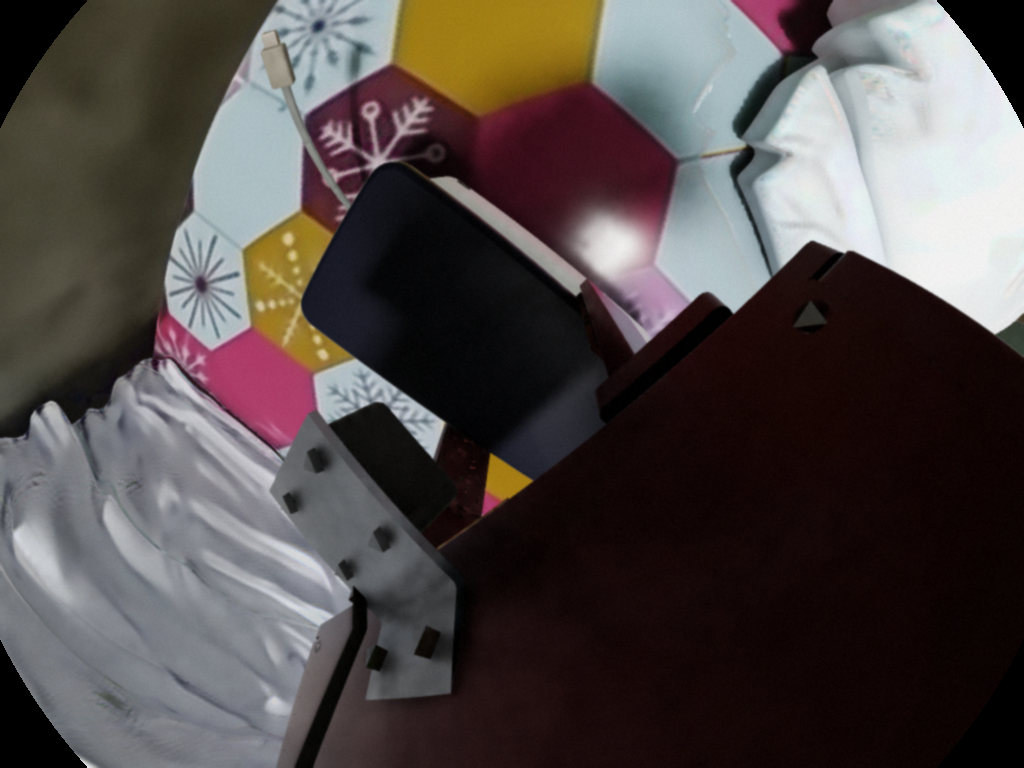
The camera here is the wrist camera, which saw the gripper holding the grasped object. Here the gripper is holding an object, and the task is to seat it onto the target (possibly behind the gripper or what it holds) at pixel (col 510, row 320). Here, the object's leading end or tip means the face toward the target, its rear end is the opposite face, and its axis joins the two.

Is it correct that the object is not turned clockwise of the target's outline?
No
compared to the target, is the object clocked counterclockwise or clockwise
clockwise
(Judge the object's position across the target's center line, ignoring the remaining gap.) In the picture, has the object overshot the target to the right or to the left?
It has overshot to the left.
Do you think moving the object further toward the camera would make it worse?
Yes
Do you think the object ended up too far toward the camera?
Yes
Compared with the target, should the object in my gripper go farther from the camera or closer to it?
It should go farther from the camera.
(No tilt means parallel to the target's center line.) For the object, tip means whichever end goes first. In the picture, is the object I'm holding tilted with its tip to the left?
Yes
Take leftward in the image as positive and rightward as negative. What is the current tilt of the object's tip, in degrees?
2°
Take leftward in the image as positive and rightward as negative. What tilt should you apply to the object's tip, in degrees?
-2°
